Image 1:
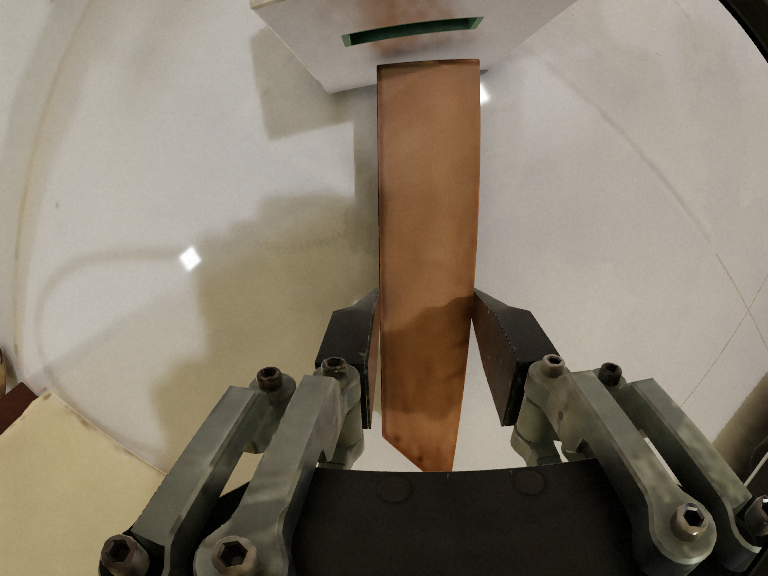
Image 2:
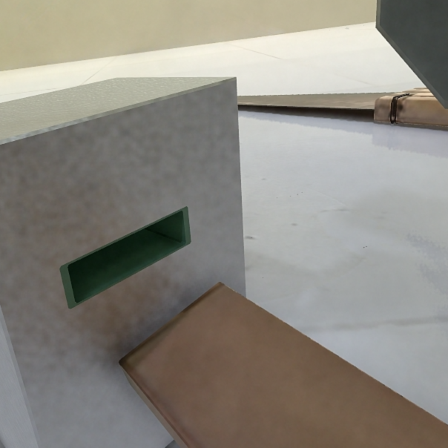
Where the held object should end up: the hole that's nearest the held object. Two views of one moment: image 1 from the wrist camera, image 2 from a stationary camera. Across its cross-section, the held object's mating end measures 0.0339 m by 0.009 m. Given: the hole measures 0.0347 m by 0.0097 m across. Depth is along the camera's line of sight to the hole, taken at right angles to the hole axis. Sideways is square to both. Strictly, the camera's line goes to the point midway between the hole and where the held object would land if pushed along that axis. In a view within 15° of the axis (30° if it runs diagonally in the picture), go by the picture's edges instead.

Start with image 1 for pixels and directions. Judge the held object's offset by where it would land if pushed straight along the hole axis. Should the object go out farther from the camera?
No
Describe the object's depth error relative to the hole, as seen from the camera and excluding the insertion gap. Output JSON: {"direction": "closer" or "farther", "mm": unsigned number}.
{"direction": "farther", "mm": 24.3}
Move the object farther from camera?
No
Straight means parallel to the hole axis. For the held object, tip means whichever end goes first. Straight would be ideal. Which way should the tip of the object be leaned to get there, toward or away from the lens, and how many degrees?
Toward the lens, 2°
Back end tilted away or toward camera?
toward
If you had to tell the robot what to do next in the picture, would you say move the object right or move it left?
I'd say move it left.
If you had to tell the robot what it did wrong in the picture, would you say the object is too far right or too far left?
I'd say it's too far right.
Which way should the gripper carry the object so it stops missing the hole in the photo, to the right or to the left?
It should carry it to the left.
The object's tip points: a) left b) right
b
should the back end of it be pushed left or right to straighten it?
right
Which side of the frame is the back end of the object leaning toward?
Left
